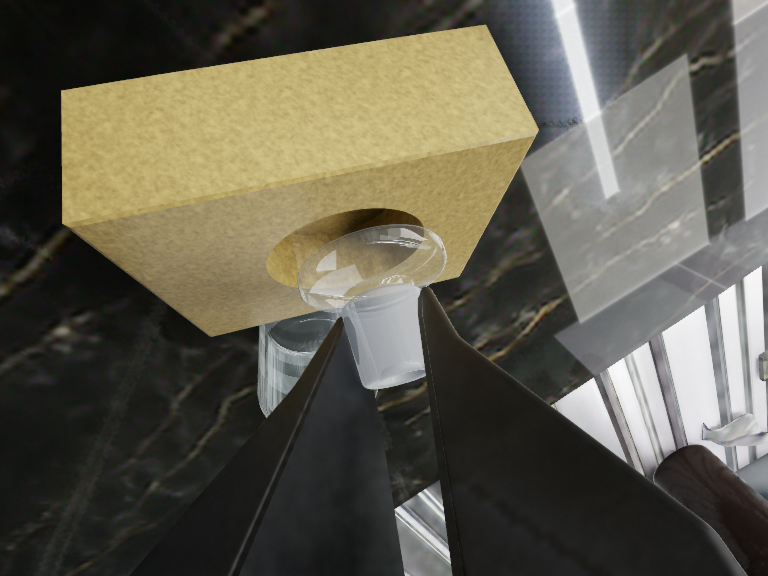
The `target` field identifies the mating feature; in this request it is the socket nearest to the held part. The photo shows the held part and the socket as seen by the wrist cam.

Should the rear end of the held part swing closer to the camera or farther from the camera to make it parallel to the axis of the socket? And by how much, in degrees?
Farther, 1.4°
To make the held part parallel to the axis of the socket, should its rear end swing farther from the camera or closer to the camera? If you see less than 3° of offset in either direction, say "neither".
neither
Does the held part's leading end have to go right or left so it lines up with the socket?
Left
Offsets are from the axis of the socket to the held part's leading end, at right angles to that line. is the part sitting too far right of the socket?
yes
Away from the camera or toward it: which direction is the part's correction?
Toward the camera.
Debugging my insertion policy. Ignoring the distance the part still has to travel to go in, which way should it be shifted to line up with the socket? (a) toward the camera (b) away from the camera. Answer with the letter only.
a
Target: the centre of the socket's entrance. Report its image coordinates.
(348, 254)
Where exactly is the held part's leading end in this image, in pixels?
(370, 262)
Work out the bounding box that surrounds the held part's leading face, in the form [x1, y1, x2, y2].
[296, 220, 440, 294]
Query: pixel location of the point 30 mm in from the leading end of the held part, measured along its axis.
(402, 375)
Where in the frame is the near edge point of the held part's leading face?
(361, 226)
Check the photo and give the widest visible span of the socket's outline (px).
162 px
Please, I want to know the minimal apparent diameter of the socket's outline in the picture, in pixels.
71 px
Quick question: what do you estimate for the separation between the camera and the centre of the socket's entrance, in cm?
10.6 cm
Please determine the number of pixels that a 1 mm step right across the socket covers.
4.0
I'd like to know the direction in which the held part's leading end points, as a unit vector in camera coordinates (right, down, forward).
[-0.26, -0.89, 0.36]
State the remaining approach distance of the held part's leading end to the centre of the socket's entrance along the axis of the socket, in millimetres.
2.1 mm
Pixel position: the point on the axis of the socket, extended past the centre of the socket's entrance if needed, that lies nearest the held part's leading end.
(350, 261)
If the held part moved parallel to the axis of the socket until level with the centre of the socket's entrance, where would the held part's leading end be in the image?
(368, 255)
